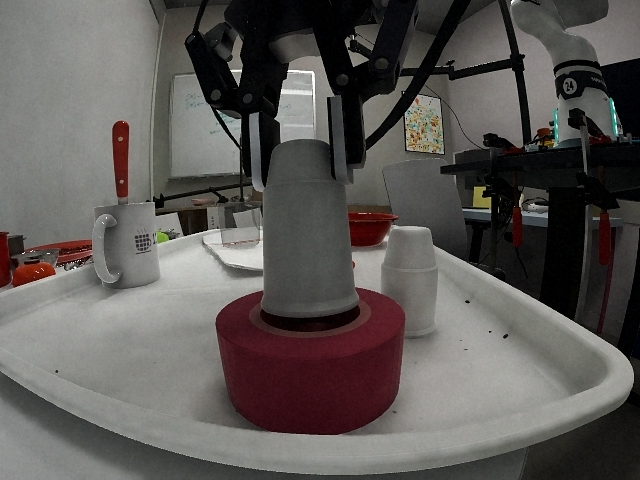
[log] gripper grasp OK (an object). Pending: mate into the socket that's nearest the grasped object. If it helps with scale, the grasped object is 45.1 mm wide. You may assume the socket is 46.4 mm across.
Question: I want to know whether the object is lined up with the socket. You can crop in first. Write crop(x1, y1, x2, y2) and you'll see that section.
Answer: crop(110, 70, 390, 350)
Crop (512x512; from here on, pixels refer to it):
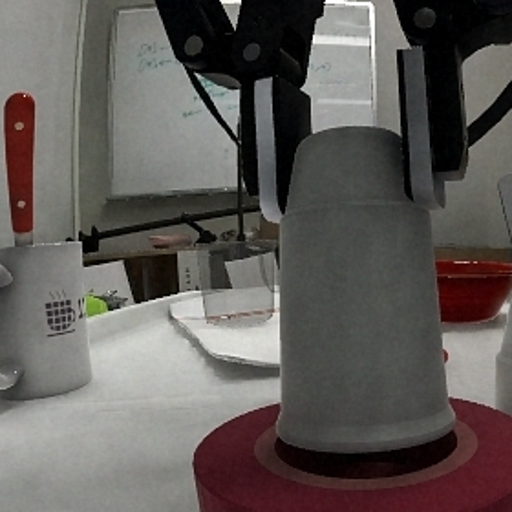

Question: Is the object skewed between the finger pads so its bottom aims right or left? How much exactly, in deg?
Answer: 0°

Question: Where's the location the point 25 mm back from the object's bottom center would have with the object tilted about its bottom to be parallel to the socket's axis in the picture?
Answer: (362, 329)

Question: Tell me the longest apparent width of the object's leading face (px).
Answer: 180

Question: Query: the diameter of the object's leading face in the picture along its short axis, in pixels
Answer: 45

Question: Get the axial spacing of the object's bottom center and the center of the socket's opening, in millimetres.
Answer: 3

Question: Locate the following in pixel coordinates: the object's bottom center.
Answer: (365, 427)

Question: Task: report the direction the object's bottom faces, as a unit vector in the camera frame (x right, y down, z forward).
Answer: [0.05, 1.00, 0.04]

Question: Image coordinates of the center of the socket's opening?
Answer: (365, 439)

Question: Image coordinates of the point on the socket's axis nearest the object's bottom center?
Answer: (365, 427)

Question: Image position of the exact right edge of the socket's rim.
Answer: (456, 435)

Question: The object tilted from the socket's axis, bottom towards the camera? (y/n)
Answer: Yes

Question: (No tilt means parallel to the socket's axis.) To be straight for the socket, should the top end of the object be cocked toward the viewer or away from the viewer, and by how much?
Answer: Toward the viewer, 6°

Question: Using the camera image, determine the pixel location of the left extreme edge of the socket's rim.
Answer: (275, 441)
